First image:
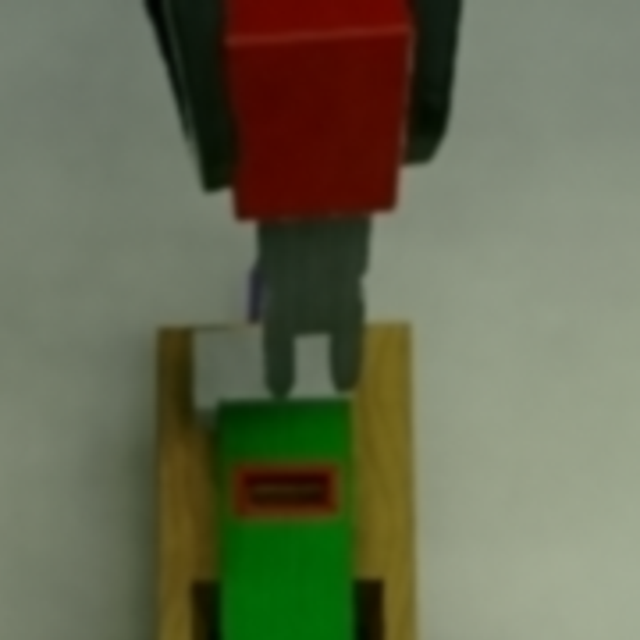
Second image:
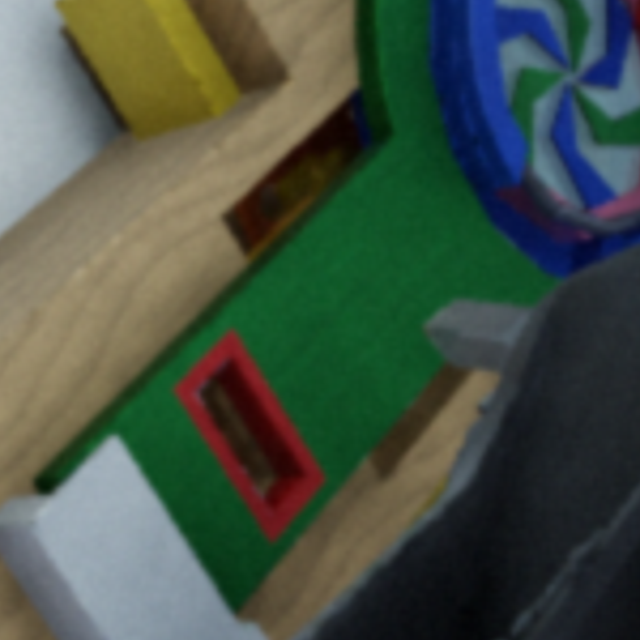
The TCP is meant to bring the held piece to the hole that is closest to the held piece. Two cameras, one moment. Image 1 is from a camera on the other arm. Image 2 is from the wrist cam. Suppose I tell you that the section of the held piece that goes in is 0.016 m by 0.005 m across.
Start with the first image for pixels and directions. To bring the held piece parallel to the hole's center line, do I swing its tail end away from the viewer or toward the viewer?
toward
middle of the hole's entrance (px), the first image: [285, 490]
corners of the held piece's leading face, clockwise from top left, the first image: [269, 386], [353, 380], [355, 395], [270, 401]
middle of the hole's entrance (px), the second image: [251, 435]

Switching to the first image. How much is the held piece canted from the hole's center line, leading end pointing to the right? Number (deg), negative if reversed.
0.8
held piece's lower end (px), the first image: [311, 390]
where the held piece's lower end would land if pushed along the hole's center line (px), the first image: [308, 492]
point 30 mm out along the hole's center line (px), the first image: [284, 412]
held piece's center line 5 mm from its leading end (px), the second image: [488, 374]
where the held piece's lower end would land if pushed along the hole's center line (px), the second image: [233, 400]

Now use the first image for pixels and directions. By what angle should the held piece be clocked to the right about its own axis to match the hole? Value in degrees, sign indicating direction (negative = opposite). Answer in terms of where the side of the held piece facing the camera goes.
-3.2
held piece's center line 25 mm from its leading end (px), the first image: [312, 243]
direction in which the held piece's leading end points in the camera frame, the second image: [-0.49, 0.05, 0.87]
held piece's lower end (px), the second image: [461, 369]

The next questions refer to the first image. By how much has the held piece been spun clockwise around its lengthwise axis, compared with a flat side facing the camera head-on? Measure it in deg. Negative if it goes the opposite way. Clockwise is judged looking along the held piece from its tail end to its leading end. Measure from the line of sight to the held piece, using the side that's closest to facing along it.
-4.6
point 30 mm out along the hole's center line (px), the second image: [432, 414]

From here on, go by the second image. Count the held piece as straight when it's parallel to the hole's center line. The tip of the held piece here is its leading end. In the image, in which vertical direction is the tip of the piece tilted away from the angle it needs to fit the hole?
Up

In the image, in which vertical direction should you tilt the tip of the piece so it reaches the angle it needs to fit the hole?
Down

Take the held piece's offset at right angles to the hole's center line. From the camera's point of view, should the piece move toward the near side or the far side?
Toward the far side.

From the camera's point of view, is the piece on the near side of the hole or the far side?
The near side.
